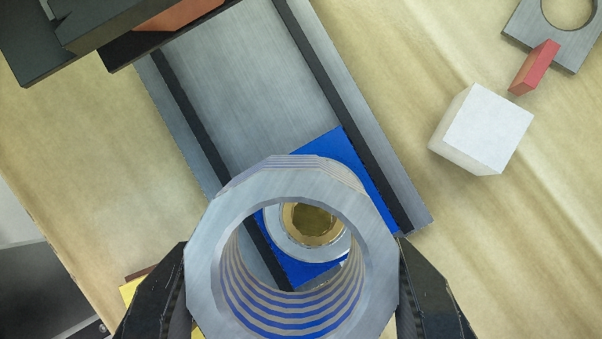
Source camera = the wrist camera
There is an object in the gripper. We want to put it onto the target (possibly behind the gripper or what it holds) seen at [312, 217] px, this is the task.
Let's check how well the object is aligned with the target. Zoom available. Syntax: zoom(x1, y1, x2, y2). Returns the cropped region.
zoom(150, 59, 430, 339)
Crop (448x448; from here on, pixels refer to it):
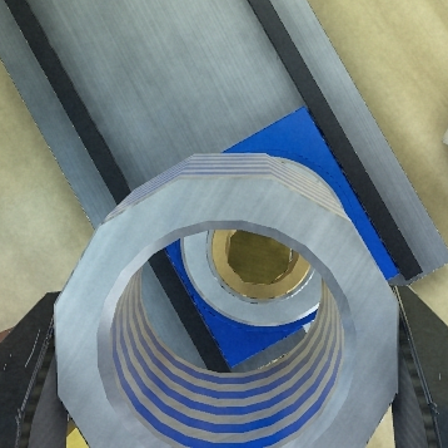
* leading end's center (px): x=231, y=283
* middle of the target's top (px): x=259, y=253
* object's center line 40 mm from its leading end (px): x=227, y=341
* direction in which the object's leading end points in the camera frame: [0.00, -0.09, 1.00]
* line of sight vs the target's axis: 3 deg
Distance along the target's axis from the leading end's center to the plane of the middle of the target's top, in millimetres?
Unclear from nearly end-on: probably 0 to 20 mm. A look from the side would help.
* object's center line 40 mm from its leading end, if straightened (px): x=217, y=305
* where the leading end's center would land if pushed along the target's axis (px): x=232, y=280
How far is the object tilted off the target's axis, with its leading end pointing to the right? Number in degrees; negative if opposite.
-2
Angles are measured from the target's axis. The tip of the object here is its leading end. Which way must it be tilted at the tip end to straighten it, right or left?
right
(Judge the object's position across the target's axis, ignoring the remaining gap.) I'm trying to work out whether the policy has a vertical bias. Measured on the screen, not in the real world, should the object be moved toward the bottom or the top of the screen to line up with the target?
Top
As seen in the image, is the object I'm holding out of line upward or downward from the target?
downward
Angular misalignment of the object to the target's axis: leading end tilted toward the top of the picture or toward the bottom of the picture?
up
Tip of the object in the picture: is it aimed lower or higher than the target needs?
higher
